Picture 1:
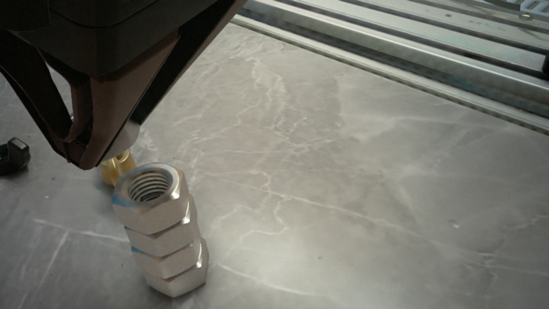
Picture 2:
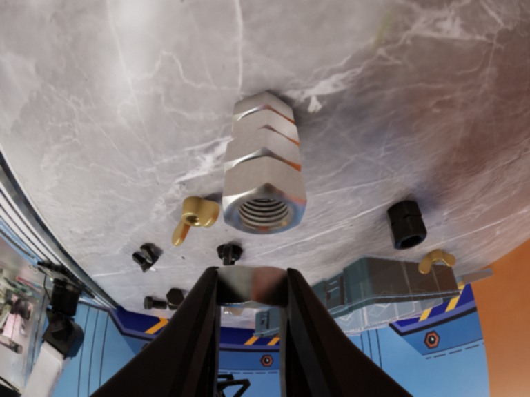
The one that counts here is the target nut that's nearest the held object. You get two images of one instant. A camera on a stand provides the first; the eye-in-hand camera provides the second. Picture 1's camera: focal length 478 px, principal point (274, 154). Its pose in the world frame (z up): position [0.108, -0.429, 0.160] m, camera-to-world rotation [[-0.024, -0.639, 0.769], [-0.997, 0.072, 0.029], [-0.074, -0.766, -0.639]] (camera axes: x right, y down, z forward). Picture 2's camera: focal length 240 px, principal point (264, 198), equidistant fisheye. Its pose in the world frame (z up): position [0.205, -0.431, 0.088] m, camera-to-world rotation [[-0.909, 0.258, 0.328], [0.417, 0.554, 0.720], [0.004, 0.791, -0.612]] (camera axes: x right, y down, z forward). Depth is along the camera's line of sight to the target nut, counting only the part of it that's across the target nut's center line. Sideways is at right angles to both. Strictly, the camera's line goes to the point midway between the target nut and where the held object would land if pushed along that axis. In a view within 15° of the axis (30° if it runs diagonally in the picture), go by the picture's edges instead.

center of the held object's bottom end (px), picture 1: (106, 144)
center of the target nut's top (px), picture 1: (148, 183)
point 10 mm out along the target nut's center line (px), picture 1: (140, 161)
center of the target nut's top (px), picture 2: (263, 216)
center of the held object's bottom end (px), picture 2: (252, 271)
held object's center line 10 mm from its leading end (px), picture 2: (251, 301)
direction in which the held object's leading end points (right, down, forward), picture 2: [0.02, -0.88, 0.47]
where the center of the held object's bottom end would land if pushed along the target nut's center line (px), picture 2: (253, 243)
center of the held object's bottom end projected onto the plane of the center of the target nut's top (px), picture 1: (115, 167)

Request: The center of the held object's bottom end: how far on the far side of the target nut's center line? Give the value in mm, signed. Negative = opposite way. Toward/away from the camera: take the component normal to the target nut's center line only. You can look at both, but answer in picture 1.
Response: +14.8

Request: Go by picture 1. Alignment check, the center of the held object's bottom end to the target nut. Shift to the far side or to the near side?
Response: near side

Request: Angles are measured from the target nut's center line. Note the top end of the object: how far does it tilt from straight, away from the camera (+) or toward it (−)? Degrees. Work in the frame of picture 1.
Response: 8°

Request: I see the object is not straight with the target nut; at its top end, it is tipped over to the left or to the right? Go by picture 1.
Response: It is tipped to the left.

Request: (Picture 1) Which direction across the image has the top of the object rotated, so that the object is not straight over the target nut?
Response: Left

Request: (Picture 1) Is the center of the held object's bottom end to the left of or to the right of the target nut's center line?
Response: left

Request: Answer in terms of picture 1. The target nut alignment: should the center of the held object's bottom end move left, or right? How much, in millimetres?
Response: right, 8.5 mm
